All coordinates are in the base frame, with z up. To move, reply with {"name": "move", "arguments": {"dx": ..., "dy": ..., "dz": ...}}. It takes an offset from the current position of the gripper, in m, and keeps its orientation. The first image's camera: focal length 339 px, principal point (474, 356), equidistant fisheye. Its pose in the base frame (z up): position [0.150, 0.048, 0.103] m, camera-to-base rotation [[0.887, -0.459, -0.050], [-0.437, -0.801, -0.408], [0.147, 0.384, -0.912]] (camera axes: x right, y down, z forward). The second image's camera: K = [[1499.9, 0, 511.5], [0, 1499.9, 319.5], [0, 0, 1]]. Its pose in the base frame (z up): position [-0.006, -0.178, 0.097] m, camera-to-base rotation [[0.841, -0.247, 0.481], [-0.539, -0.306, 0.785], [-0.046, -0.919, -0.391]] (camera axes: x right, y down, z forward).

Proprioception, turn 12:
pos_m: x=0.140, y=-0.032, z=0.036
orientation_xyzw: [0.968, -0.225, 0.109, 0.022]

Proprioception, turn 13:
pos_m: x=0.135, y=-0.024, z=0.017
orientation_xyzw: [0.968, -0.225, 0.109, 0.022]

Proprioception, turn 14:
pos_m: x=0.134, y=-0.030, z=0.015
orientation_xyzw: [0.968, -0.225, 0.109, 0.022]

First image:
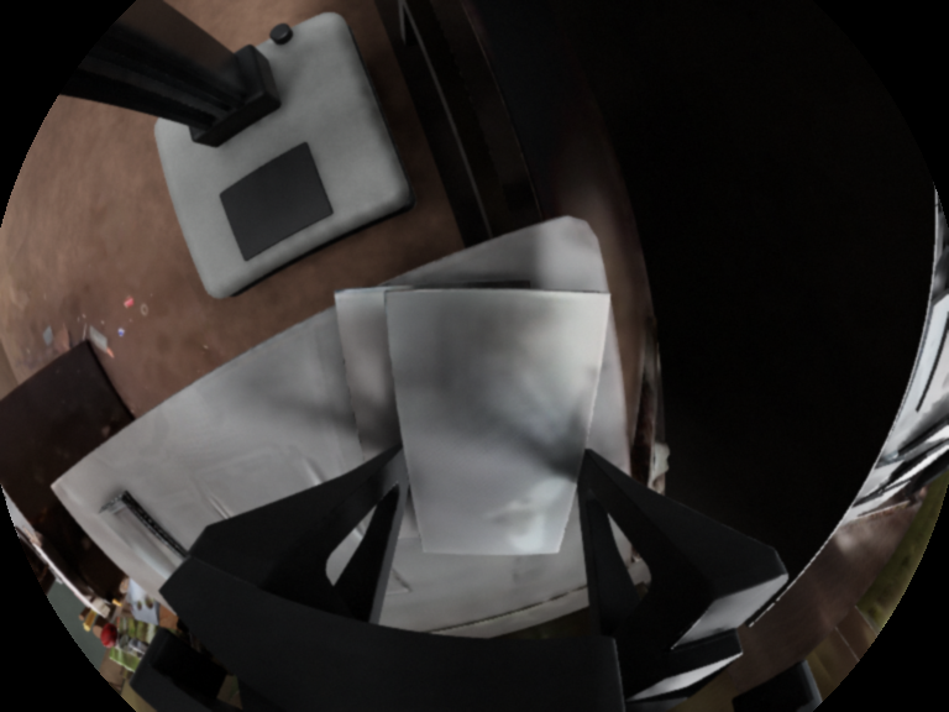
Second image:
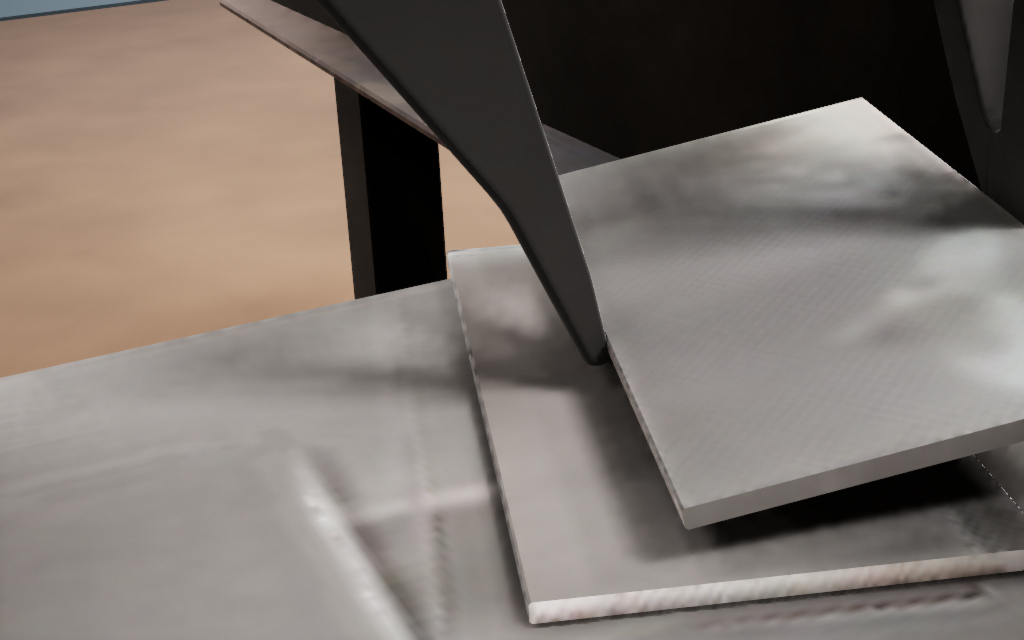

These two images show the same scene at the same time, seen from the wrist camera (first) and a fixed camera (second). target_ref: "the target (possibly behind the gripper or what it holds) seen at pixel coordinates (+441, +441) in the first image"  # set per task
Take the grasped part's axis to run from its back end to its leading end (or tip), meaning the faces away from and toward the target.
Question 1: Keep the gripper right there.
{"name": "move", "arguments": {"dx": 0.000, "dy": 0.000, "dz": 0.000}}
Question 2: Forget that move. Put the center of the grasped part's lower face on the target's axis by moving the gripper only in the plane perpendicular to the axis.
{"name": "move", "arguments": {"dx": -0.016, "dy": 0.007, "dz": 0.000}}
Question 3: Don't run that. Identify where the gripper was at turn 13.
x=0.135, y=-0.024, z=0.017
